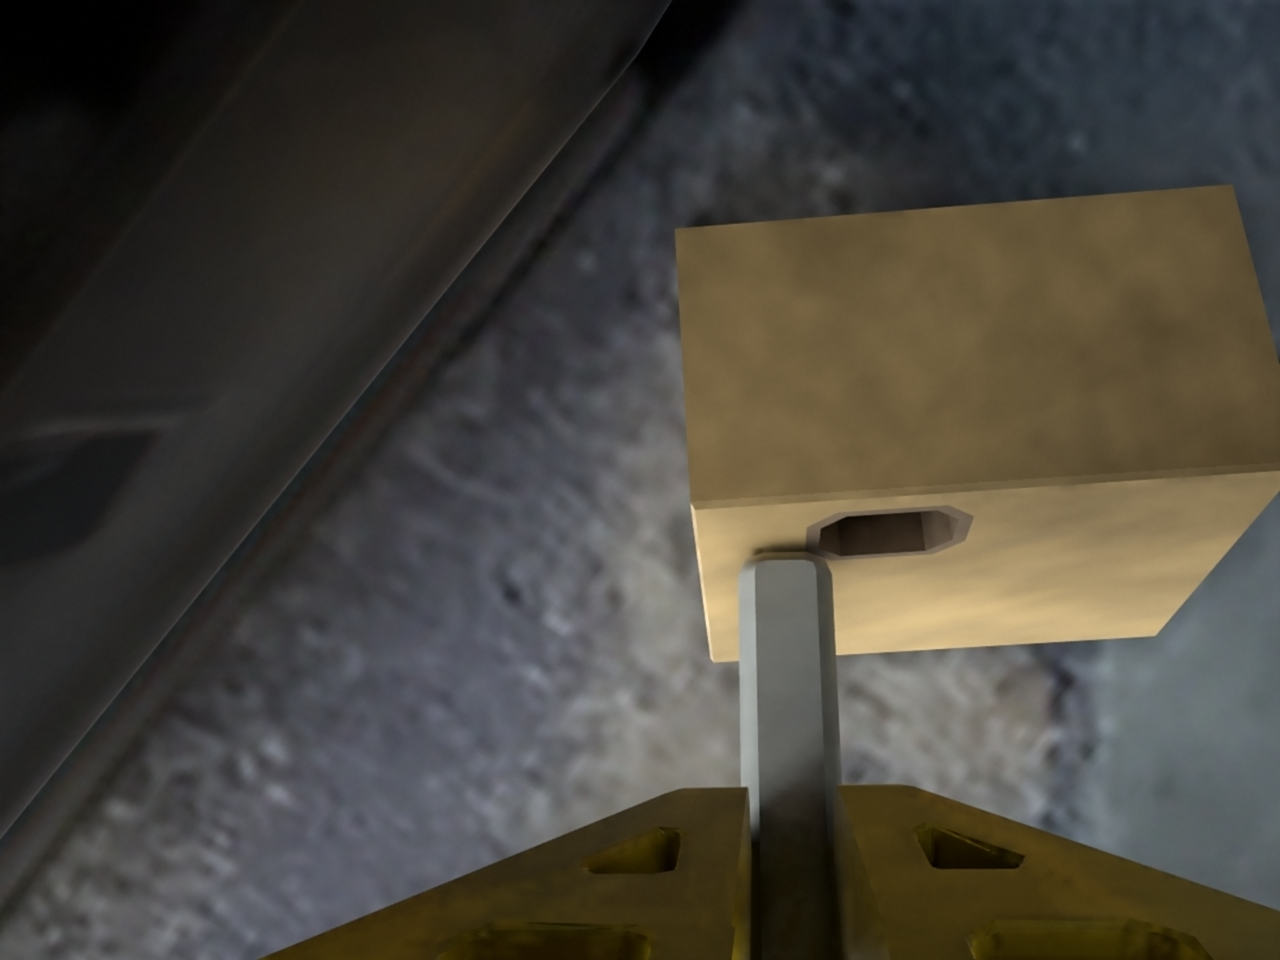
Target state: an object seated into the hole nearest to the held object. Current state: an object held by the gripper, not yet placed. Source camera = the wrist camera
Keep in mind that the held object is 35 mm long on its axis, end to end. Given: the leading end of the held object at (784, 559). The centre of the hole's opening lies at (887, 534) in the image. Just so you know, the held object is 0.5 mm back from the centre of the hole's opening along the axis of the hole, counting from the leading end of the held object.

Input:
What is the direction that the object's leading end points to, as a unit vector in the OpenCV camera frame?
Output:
[0.02, -0.88, 0.47]
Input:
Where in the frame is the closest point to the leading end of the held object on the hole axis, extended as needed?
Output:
(888, 539)
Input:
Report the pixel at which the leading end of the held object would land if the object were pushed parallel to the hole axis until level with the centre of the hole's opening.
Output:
(783, 553)
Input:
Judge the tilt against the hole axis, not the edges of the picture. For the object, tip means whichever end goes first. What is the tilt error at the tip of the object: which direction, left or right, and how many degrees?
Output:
Right, 3°
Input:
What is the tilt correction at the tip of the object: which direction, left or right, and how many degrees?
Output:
Left, 3°
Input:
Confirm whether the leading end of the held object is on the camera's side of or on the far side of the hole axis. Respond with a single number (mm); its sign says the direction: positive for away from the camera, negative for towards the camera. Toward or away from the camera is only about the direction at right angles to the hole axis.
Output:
2.1
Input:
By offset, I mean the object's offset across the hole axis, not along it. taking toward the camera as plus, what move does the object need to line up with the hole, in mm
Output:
+2.1 mm
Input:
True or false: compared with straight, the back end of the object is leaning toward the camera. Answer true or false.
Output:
true
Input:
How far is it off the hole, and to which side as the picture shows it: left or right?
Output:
8.1 mm to the left
